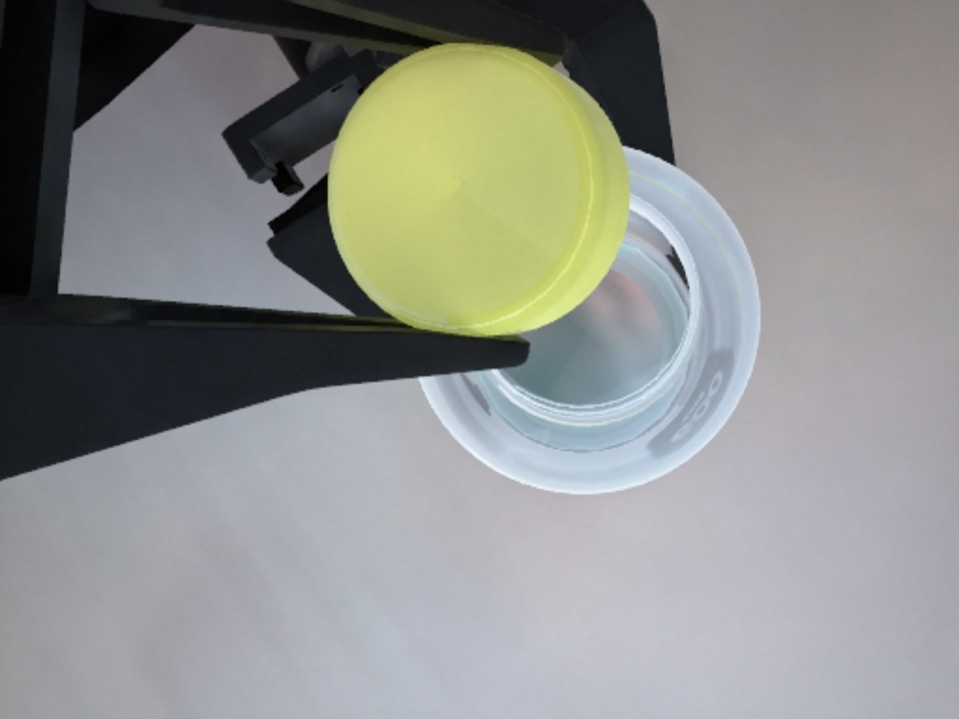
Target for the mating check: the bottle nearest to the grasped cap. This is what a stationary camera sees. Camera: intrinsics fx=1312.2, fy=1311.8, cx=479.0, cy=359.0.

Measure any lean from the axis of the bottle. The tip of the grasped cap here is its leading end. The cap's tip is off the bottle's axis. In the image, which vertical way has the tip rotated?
Up

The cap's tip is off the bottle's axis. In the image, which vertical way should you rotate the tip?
Down

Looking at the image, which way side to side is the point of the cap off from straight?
Right

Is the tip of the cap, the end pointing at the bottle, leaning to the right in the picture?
Yes

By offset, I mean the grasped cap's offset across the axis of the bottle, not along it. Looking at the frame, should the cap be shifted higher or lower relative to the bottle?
Lower

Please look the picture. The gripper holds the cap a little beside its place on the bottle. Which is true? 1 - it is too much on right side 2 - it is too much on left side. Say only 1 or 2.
2
